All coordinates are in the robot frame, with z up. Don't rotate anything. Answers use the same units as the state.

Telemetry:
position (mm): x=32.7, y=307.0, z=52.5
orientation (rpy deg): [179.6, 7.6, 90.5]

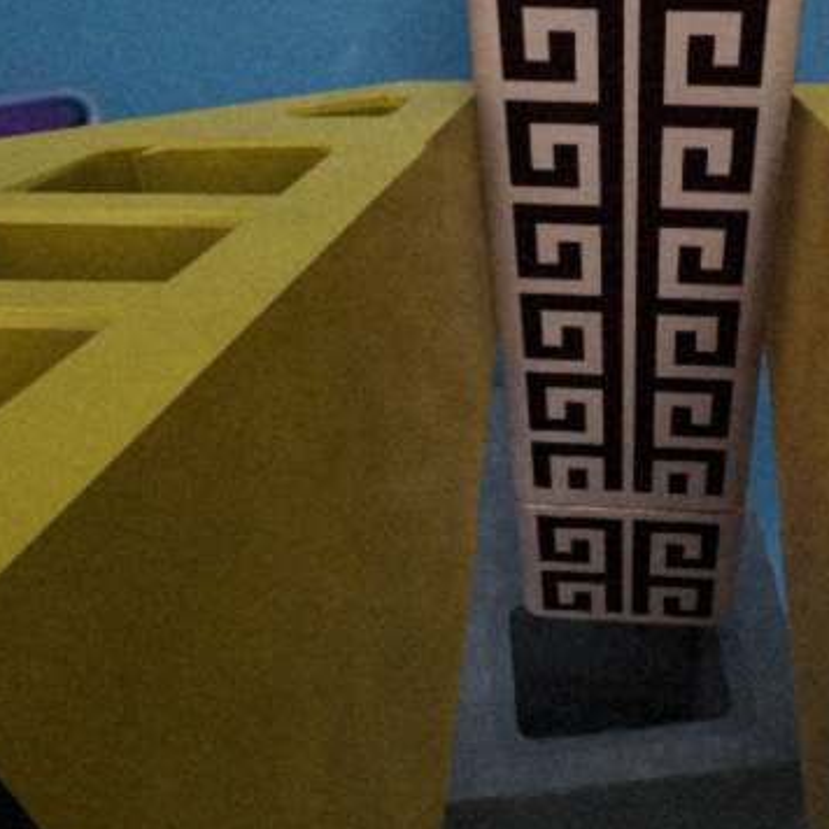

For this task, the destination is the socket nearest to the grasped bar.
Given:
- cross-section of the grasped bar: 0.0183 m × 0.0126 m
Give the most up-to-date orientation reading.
[179.6, 7.6, 90.5]
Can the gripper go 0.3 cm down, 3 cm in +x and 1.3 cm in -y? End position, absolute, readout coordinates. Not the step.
x=62.7, y=294.0, z=49.5
